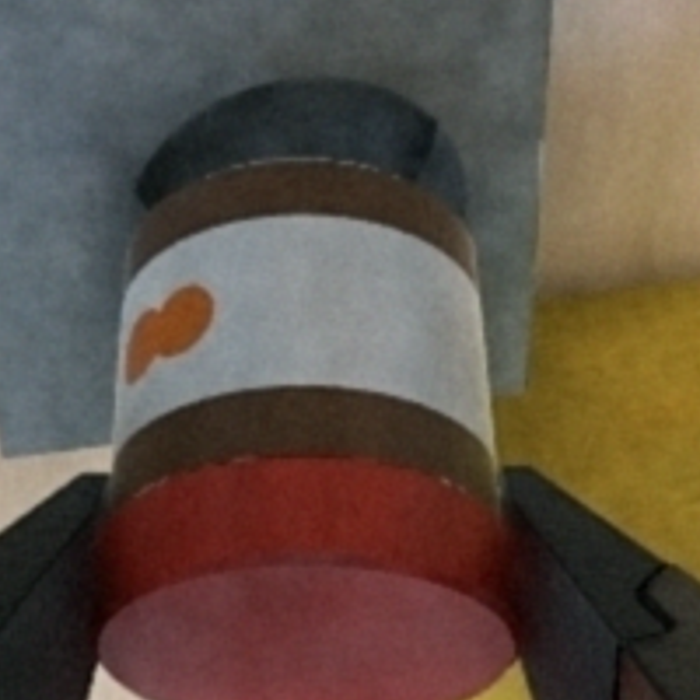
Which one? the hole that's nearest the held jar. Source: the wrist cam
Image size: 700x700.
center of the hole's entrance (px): (299, 217)
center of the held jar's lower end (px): (299, 256)
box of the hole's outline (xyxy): [129, 77, 467, 341]
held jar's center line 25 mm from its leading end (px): (302, 431)
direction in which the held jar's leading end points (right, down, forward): [0.02, -0.76, 0.65]
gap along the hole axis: 7.8 mm
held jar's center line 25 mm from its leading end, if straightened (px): (332, 400)
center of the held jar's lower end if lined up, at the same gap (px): (308, 256)
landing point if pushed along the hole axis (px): (291, 217)

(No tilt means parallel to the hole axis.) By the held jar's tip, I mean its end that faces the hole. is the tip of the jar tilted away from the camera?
no

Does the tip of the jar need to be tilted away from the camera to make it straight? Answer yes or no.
yes

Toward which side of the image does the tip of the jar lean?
Right

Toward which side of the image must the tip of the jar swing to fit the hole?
Left
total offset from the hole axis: 1.1 mm
